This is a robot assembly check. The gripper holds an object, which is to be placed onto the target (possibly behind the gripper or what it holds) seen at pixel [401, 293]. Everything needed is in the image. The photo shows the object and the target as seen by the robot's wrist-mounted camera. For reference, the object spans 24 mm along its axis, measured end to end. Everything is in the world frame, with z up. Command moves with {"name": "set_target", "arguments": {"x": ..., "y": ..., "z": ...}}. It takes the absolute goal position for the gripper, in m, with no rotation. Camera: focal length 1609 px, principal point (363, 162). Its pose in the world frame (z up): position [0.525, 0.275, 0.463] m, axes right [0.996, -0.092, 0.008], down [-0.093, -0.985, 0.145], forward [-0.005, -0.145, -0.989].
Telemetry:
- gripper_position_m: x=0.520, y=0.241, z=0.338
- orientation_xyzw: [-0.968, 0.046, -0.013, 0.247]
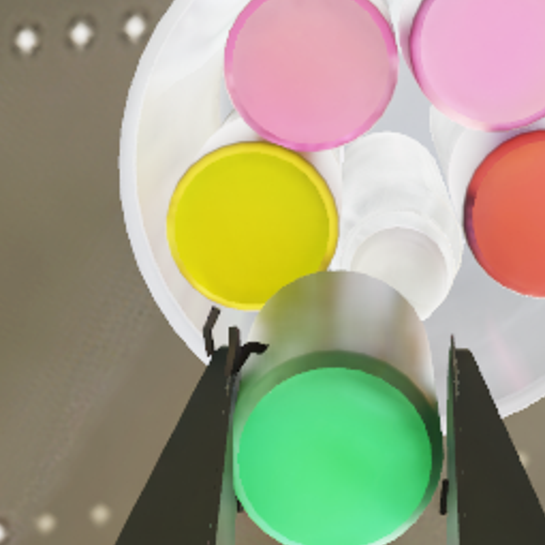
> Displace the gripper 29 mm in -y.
{"name": "set_target", "arguments": {"x": 0.520, "y": 0.212, "z": 0.338}}
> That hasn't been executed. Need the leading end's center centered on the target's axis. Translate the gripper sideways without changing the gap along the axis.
{"name": "set_target", "arguments": {"x": 0.526, "y": 0.242, "z": 0.338}}
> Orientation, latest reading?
[-0.968, 0.046, -0.013, 0.247]
